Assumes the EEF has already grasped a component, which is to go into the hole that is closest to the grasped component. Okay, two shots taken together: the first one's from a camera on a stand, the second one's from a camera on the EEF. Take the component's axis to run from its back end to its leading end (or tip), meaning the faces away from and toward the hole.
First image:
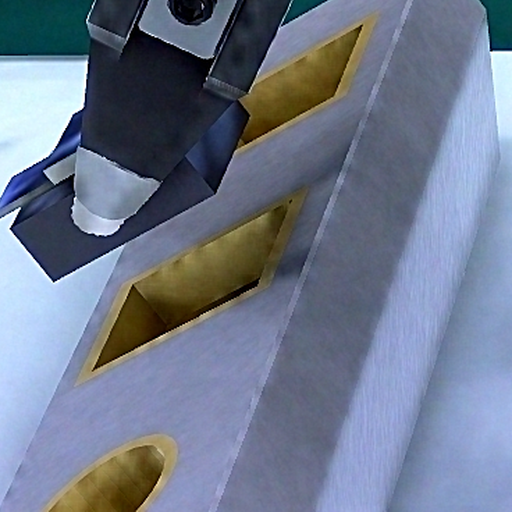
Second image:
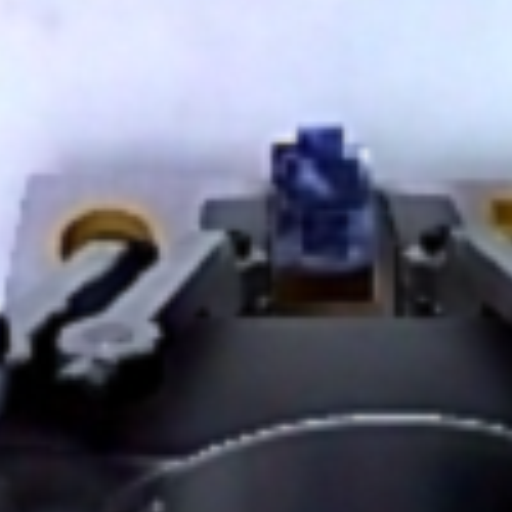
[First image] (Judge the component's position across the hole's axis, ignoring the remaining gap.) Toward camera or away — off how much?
4.3 mm toward the camera.

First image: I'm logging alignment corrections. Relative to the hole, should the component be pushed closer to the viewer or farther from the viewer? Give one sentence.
It should be pushed farther from the viewer.

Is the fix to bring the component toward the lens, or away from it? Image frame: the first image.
Away from the lens, 4.3 mm.

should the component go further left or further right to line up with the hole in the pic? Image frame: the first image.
further left
